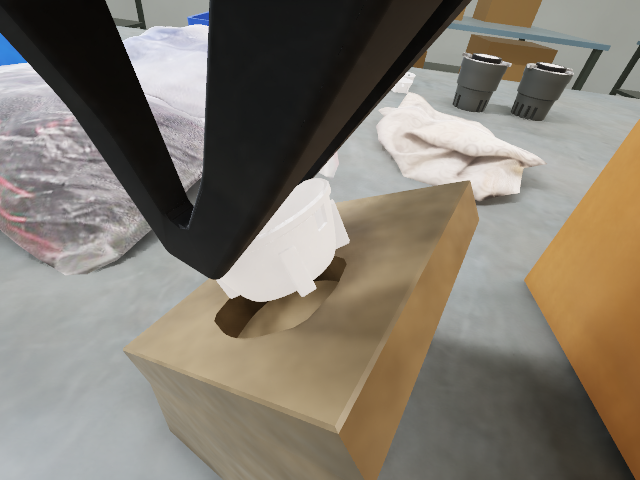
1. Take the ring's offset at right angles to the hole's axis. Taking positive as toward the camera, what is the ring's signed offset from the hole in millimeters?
-1.9 mm
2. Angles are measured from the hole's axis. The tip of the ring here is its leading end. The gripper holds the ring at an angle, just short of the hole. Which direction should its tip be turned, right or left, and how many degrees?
Left, 2 degrees
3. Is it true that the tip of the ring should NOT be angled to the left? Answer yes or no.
no
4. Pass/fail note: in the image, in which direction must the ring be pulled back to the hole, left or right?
Left
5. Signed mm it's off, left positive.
-4.9 mm
